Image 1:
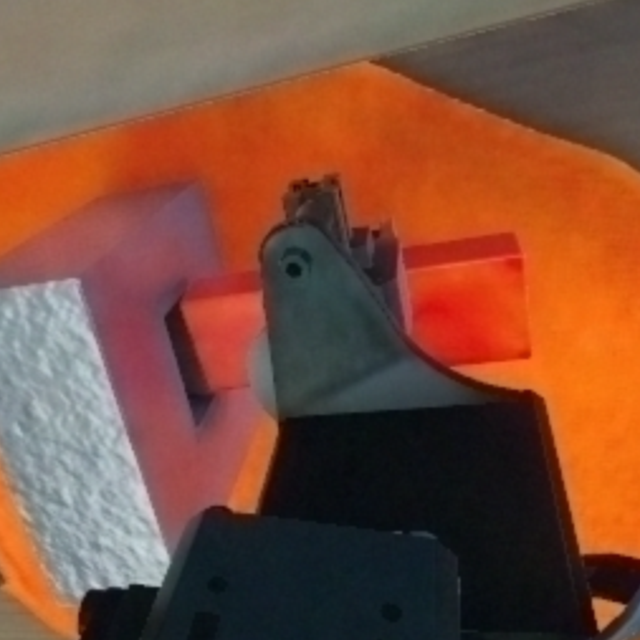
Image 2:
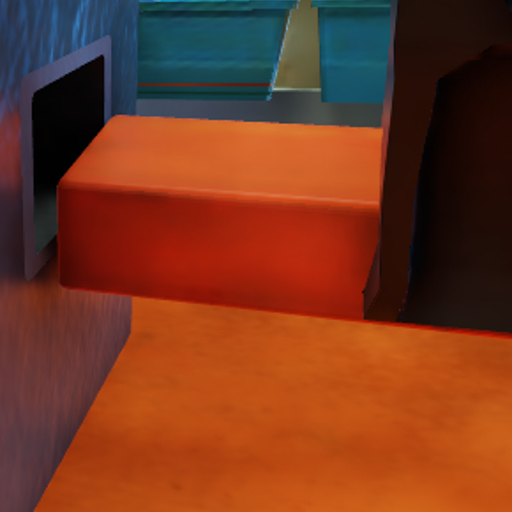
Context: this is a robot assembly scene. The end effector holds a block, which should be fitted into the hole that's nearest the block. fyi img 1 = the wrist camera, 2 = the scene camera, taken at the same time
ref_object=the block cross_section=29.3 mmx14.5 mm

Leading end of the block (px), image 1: (199, 335)
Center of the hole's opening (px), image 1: (191, 358)
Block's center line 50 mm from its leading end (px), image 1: (377, 313)
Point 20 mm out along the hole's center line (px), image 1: (261, 351)
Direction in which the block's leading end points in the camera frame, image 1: [-0.95, 0.13, 0.27]
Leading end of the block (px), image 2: (85, 196)
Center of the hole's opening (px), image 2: (73, 145)
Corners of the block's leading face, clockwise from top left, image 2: (111, 112), (109, 207), (55, 291), (53, 181)
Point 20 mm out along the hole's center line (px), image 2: (232, 151)
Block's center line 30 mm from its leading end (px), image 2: (319, 214)
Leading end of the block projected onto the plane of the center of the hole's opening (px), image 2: (79, 195)
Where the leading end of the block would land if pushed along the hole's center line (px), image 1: (196, 336)
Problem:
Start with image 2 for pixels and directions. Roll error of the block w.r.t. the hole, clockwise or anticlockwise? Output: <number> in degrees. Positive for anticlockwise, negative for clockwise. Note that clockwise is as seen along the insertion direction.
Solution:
5
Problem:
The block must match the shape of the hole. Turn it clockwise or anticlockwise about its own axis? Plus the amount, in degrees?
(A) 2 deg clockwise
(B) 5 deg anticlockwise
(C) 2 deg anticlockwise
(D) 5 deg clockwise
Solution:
D
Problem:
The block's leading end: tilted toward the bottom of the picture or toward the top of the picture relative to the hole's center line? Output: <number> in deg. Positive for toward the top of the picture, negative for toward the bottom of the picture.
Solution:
1
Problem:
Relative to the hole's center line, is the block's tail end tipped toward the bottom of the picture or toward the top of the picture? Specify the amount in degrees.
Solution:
Down, 1 deg
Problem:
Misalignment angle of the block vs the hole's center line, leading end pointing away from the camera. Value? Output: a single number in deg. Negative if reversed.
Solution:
-1
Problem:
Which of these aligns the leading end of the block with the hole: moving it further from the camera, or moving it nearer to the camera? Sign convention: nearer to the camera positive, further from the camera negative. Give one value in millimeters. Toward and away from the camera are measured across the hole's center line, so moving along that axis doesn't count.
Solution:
5.0
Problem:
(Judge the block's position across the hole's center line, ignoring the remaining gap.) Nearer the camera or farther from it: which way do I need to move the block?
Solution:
Nearer the camera.
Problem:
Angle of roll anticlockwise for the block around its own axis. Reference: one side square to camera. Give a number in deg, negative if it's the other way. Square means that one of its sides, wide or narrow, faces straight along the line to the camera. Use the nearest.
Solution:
21
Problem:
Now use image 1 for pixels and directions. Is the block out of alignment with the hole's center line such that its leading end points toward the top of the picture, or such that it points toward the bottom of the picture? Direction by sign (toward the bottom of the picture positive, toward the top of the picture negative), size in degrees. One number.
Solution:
1
